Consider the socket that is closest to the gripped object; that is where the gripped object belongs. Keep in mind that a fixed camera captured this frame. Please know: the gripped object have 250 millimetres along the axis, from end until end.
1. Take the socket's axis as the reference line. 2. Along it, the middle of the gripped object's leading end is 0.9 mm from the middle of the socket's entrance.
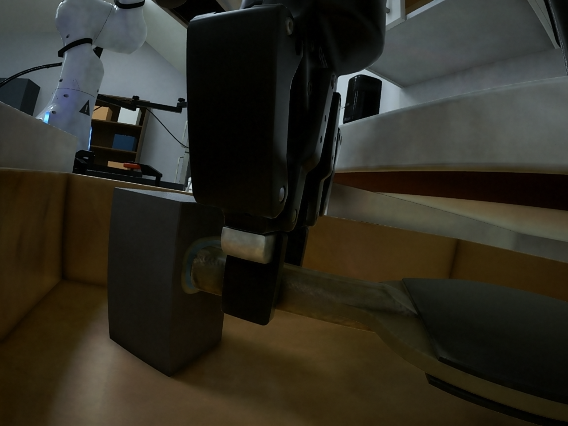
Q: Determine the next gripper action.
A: It's lined up and straight, so push it straight in.
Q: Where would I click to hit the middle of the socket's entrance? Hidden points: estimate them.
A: (207, 263)
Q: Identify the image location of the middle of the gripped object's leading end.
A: (208, 264)
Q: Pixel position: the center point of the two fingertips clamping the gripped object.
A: (262, 303)
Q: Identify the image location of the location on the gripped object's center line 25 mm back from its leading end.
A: (251, 277)
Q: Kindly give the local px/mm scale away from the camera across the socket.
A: 1.0
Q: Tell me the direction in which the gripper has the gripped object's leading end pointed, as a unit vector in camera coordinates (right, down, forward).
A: [-0.94, -0.17, 0.30]
